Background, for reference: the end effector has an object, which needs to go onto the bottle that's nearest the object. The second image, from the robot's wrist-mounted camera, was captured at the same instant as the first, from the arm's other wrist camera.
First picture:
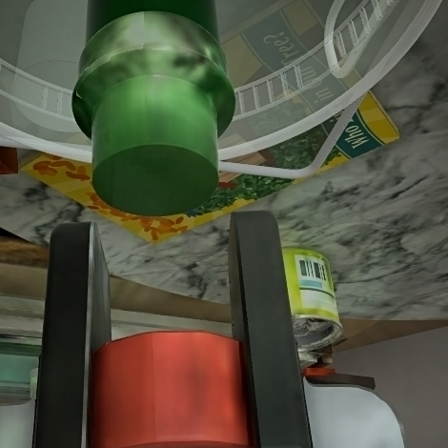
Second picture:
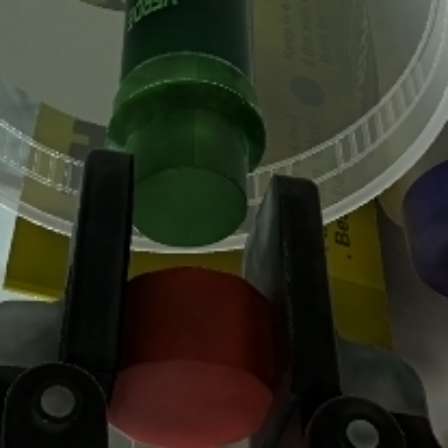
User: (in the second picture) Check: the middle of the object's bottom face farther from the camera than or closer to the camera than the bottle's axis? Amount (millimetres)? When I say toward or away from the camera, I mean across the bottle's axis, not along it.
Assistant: 7 mm closer
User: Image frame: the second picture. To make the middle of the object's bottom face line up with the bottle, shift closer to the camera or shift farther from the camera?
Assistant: Farther
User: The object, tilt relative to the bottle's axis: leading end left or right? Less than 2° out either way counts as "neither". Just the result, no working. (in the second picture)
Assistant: neither
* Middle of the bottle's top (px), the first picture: (156, 184)
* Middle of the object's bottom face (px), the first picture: (171, 358)
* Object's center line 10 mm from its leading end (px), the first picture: (173, 427)
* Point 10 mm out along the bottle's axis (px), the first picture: (157, 238)
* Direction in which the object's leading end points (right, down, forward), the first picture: [-0.04, -0.86, 0.51]
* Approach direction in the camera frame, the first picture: [-0.05, -0.86, 0.51]
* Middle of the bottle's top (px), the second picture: (186, 209)
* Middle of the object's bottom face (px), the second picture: (187, 315)
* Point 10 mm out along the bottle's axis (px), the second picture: (185, 257)
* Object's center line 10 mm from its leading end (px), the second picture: (187, 377)
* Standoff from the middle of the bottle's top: 26 mm
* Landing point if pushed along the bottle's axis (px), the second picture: (188, 178)
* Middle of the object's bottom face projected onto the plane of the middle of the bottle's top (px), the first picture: (165, 208)
